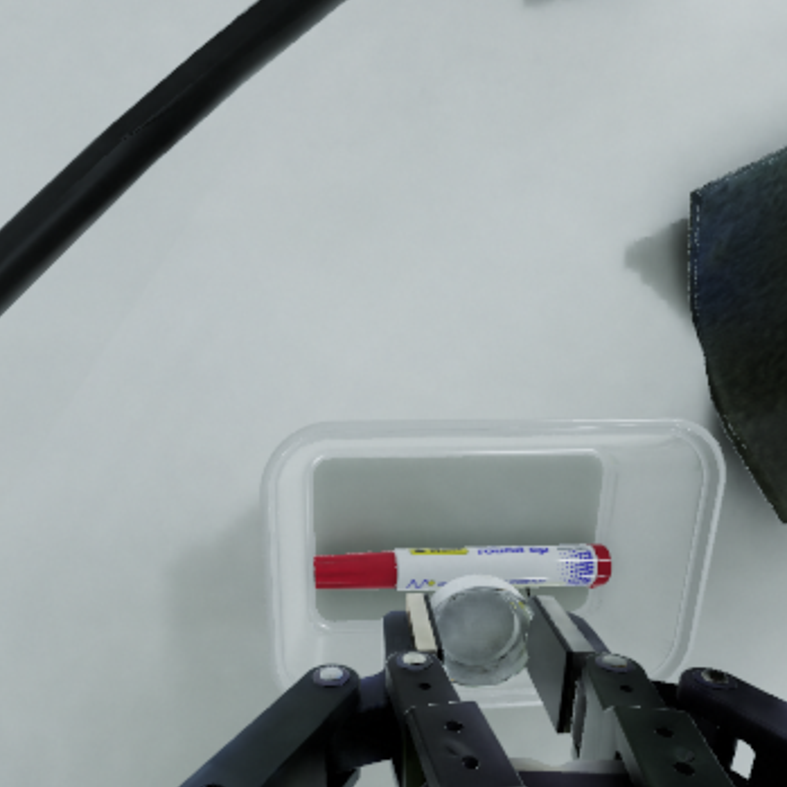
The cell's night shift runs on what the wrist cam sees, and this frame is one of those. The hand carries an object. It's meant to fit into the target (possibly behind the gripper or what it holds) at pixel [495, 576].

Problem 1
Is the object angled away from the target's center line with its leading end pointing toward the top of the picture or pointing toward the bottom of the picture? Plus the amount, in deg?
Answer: up, 2°

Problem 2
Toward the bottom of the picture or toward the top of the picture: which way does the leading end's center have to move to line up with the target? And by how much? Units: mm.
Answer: down, 1.3 mm

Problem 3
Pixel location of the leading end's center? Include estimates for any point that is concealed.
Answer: (474, 623)

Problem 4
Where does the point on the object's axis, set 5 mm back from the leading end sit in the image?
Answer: (477, 631)

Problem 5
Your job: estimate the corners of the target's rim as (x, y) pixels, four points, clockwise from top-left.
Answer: (266, 432), (729, 426), (679, 692), (280, 714)

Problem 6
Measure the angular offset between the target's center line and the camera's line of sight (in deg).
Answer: 27°

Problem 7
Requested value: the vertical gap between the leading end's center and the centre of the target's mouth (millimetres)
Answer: 45.5 mm

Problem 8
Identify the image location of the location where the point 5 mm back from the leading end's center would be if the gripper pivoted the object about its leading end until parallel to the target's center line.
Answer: (479, 630)

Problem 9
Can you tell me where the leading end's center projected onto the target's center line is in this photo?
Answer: (544, 624)

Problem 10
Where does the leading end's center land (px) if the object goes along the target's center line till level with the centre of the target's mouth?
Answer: (439, 574)
